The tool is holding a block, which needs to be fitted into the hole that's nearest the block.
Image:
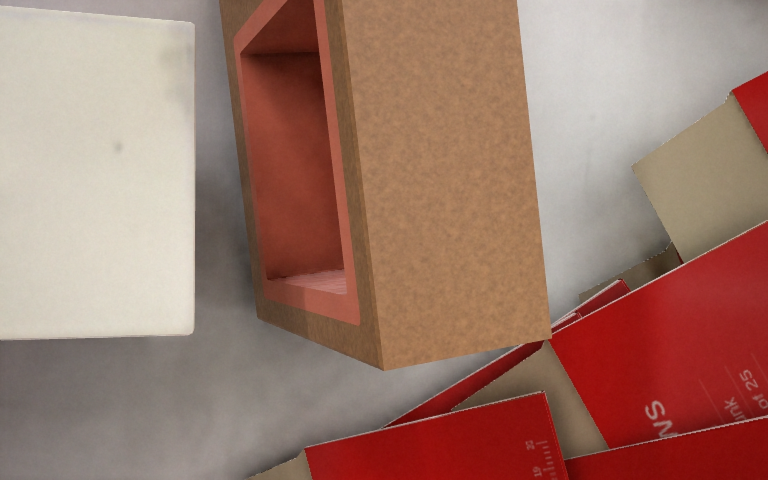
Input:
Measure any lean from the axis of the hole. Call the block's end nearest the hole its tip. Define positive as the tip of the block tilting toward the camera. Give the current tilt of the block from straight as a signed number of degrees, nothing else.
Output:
4.8

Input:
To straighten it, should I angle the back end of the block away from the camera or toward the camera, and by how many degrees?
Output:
Toward the camera, 4.8 degrees

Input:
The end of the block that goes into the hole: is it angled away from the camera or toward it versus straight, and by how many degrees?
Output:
Toward the camera, 4.8°

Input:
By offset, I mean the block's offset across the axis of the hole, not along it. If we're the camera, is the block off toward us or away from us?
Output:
away from us

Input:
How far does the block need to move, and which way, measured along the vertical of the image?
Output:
8.1 mm toward the top

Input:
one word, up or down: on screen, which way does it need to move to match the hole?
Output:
up

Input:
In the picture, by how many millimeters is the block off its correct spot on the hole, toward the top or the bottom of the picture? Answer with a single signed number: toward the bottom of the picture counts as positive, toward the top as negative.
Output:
+8.1 mm

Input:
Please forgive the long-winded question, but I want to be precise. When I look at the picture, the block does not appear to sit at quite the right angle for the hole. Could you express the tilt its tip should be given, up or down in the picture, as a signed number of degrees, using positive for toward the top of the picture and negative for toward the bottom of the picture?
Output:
+7.0°

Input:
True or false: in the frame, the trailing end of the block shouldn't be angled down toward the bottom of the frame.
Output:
False
